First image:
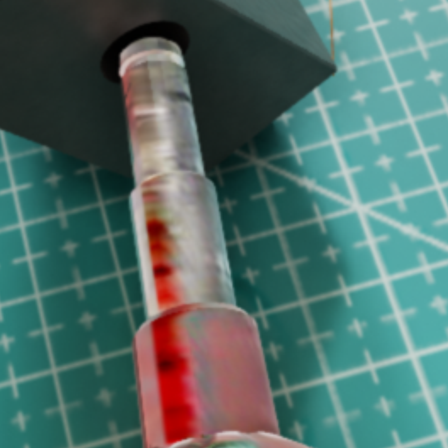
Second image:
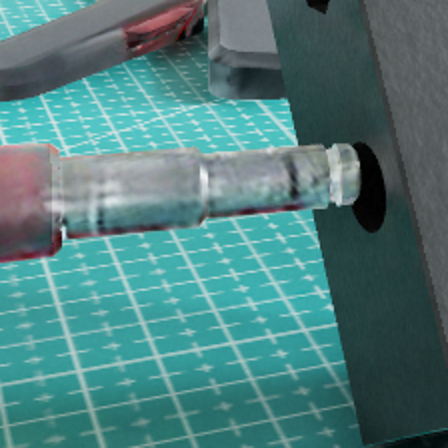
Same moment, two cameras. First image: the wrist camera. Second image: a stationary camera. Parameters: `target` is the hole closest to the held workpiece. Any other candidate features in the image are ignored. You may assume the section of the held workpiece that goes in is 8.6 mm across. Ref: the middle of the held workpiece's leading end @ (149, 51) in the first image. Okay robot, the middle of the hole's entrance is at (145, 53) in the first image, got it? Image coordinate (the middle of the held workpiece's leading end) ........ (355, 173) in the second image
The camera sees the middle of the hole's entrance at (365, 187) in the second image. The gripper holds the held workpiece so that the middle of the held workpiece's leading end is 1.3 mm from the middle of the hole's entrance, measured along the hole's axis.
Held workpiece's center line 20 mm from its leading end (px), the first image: (175, 216)
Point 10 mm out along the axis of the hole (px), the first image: (179, 125)
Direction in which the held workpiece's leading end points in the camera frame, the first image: [-0.14, -0.81, 0.57]
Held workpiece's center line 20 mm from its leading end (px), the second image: (174, 188)
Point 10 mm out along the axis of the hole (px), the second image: (283, 202)
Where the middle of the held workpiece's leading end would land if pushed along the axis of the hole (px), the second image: (366, 171)
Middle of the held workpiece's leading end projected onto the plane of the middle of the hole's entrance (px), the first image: (144, 42)
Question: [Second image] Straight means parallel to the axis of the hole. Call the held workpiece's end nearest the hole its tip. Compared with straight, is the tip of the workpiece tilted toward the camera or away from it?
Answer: The tip is tilted 12° toward the camera.
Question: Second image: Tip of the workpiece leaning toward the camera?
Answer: Yes
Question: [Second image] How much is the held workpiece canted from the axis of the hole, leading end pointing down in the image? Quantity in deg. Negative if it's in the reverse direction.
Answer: 5
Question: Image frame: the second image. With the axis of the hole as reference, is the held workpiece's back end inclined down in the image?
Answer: No
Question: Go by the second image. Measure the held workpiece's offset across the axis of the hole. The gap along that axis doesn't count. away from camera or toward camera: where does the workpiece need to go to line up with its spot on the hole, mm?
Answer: away from camera, 0.9 mm
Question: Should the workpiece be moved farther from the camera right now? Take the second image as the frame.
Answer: Yes
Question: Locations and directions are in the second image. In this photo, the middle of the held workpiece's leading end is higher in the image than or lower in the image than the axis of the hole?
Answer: Higher
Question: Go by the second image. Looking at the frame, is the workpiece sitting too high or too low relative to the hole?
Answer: Too high
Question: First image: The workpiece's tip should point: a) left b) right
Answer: a
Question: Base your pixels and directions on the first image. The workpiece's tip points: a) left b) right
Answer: b
